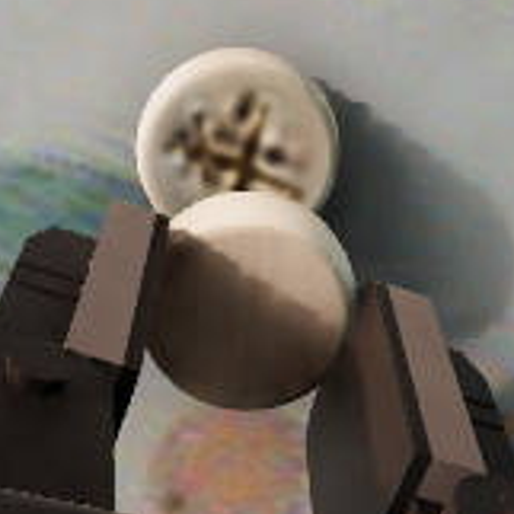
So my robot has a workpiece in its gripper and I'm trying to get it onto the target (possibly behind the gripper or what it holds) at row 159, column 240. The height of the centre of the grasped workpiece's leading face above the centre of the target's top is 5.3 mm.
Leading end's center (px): (246, 282)
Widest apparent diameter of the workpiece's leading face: 204 px
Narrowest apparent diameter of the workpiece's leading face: 183 px
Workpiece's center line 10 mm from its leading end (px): (247, 321)
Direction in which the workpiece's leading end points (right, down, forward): [0.01, -0.37, 0.93]
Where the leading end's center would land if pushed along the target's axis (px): (244, 268)
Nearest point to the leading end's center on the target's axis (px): (242, 169)
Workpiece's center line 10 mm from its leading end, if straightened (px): (251, 311)
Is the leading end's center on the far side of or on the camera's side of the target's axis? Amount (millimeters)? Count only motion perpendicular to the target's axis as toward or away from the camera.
13.5 mm to the far side
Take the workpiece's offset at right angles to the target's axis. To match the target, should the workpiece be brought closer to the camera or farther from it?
Closer
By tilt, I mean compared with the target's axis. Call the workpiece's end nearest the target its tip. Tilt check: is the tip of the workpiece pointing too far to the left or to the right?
right
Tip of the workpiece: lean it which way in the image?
Left
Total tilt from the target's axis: 7.2 degrees
